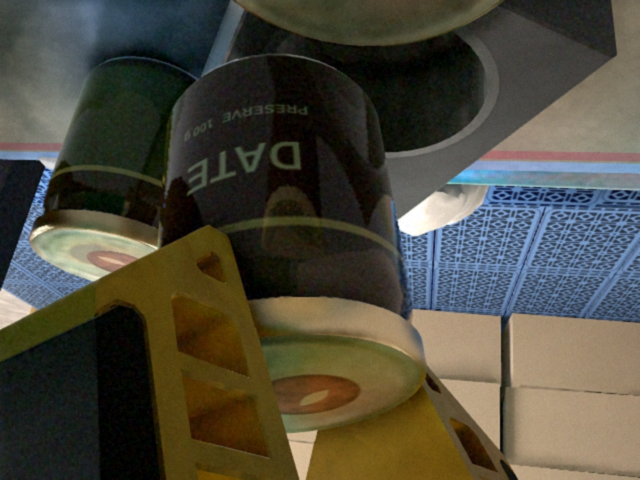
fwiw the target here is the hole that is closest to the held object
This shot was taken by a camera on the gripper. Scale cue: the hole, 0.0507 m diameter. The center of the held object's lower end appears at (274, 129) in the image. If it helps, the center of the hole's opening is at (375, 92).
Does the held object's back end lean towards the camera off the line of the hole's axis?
Yes
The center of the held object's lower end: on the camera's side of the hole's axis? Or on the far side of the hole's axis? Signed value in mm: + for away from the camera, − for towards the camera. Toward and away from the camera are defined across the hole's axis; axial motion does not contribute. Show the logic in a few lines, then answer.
Leading end at (274, 129), hole at (375, 92)
Gap along the axis ≈ 11.9 mm
Pushed straight in, it lands at (281, 88)
Its miss has a component of 10.1 px away from the camera
Scale that way ≈ 2.69 px/mm
Offset = 10.1 / 2.69 = 3.8 mm
=> 3.8
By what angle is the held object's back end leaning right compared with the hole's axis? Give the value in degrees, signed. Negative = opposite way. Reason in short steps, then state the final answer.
Leading end at (274, 129)
50 mm back along its center line: (284, 323)
If it were straight, that would be at (236, 338)
The difference has a component of 47.8 px right
At about 5.21 px/mm, that's 47.8 / 5.21 = 9.2 mm
Its back end leans asin(9.2 / 50) = 11° that way, so its leading end points left
=> 11
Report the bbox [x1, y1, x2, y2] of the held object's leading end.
[174, 49, 370, 191]
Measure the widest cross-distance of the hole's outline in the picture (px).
219 px
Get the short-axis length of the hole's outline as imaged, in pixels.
142 px
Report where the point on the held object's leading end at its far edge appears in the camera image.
(274, 191)
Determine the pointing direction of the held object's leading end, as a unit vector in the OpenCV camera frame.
[-0.08, -0.82, 0.56]
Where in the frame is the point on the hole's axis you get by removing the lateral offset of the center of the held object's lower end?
(371, 134)
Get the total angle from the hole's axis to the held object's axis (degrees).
15°
